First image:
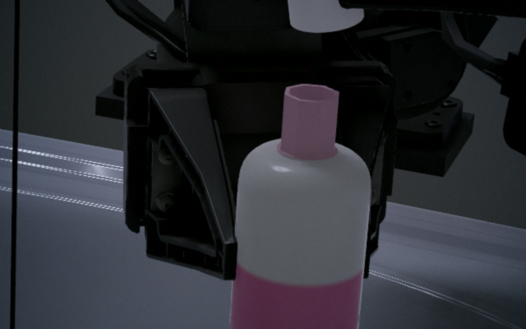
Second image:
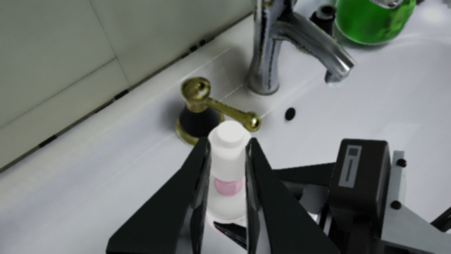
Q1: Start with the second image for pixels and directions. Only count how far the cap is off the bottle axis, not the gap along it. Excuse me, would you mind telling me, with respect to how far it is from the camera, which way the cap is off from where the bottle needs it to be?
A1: Too near the camera
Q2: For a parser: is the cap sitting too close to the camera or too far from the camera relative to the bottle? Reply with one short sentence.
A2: It is too close to the camera.
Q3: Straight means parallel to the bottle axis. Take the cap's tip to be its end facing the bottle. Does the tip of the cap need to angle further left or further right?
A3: Further right
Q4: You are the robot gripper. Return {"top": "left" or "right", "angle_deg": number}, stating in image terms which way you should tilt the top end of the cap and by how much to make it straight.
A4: {"top": "left", "angle_deg": 2}
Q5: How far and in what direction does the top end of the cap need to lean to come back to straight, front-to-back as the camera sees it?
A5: 11° toward the camera
